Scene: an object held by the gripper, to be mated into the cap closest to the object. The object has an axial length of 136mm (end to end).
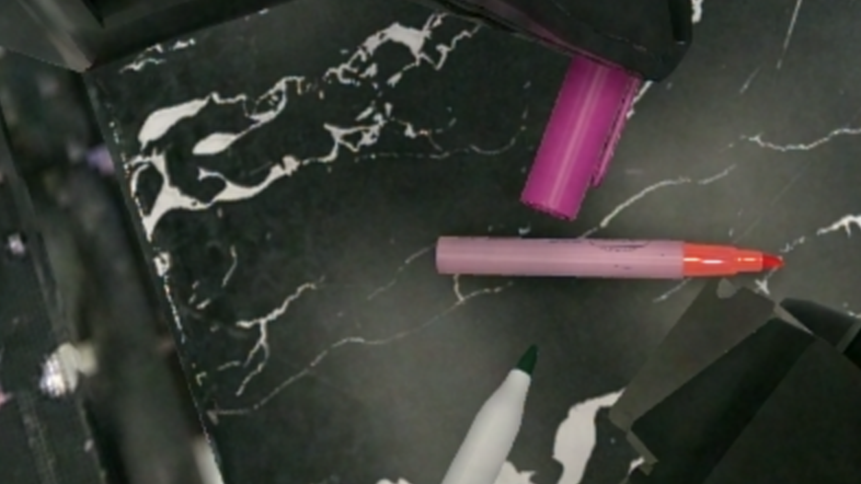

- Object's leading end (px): (535, 345)
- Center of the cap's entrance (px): (547, 210)
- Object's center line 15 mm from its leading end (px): (503, 412)
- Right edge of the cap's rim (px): (570, 219)
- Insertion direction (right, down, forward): [0.36, -0.93, 0.07]
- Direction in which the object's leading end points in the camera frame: [0.43, -0.75, 0.50]
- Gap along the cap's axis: 24.5 mm
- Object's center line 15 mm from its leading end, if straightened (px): (508, 418)
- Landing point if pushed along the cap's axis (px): (580, 226)

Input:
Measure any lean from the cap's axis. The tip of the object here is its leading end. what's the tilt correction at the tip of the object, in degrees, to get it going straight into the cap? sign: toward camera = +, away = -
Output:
+27°

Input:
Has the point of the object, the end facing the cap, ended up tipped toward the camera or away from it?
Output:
Away from it

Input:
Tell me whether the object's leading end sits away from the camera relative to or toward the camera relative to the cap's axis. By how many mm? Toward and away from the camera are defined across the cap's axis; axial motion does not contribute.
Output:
Unclear from this view: probably between 8.0 mm toward and 12.0 mm away. A closer look or another angle would help.

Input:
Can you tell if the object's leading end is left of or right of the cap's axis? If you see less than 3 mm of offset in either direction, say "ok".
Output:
Right

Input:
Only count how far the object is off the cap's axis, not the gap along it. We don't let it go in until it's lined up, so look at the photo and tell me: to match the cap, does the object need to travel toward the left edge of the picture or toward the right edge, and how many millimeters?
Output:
Toward the left edge, 7.1 mm

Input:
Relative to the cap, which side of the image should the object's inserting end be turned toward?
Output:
Left

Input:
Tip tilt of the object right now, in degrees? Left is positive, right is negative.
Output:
-5°
